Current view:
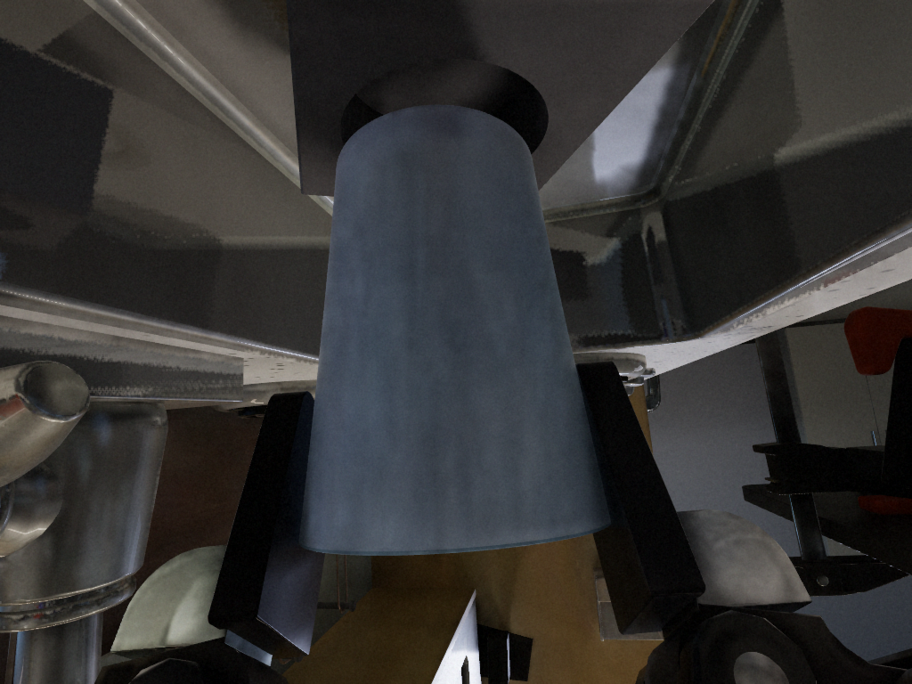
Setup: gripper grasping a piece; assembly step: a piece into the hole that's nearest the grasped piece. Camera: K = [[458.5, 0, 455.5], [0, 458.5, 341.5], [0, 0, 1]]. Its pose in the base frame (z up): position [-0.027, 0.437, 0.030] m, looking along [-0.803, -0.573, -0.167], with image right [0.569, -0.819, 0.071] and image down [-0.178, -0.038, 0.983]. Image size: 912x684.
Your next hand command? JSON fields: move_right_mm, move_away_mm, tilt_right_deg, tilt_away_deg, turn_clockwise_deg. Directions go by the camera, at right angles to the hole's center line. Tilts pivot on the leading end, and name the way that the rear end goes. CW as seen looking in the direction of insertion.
{"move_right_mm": 2.6, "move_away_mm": 2.9, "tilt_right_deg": 0, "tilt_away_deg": 6, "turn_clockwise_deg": 0}
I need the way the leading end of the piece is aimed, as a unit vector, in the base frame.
[-0.08, -0.07, -0.99]
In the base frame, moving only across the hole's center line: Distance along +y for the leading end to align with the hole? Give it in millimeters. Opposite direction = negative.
-3.8
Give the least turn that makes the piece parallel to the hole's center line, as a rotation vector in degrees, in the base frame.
[4, -5, 0]
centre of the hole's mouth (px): [445, 137]
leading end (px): [435, 174]
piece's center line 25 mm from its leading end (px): [442, 289]
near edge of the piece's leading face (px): [428, 99]
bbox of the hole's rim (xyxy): [340, 59, 548, 187]
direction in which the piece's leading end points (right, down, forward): [-0.06, -0.96, 0.27]
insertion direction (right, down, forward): [-0.07, -0.98, 0.17]
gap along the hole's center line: 10.1 mm
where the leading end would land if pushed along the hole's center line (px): [432, 129]
